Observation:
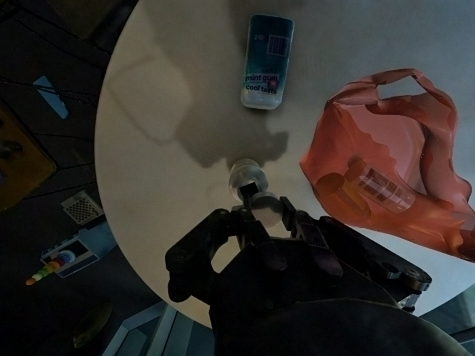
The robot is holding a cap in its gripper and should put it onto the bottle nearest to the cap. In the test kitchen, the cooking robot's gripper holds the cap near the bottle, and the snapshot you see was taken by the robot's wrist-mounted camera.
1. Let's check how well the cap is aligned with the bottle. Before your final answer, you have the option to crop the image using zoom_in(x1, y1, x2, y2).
zoom_in(210, 150, 310, 250)
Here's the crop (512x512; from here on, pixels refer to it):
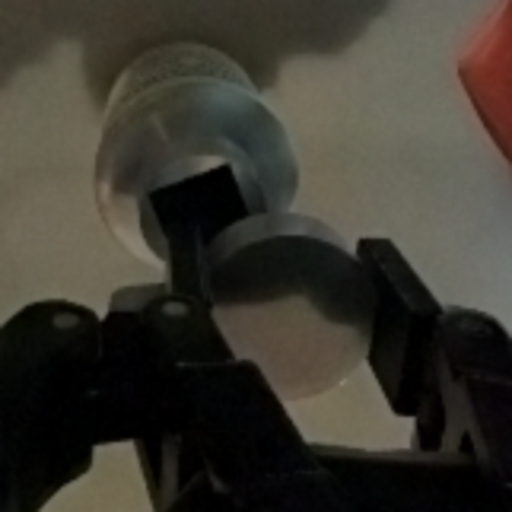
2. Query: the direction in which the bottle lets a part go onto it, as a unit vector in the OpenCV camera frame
[0.00, -0.30, 0.96]
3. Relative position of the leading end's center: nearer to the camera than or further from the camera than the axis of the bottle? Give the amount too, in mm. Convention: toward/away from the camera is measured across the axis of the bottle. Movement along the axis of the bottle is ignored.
Further, 16.5 mm
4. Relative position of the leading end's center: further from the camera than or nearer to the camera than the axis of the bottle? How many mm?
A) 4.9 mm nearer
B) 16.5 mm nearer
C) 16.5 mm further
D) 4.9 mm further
C
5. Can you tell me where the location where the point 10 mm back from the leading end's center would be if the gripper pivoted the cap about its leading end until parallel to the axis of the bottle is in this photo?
(284, 316)
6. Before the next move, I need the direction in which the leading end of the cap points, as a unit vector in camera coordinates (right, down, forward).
[0.02, -0.27, 0.96]
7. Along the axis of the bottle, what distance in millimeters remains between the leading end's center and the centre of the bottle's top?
15.0 mm
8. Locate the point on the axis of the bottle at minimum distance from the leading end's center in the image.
(208, 242)
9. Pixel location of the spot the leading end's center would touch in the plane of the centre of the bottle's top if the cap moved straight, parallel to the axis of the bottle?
(265, 262)
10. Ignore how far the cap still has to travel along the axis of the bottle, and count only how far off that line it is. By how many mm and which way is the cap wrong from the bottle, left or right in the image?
11.3 mm right
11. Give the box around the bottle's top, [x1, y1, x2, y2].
[138, 154, 266, 273]
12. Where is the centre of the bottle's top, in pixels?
(202, 215)
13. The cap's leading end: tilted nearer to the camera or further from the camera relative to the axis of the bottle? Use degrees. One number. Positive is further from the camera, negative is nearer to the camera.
2
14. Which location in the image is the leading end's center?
(276, 292)
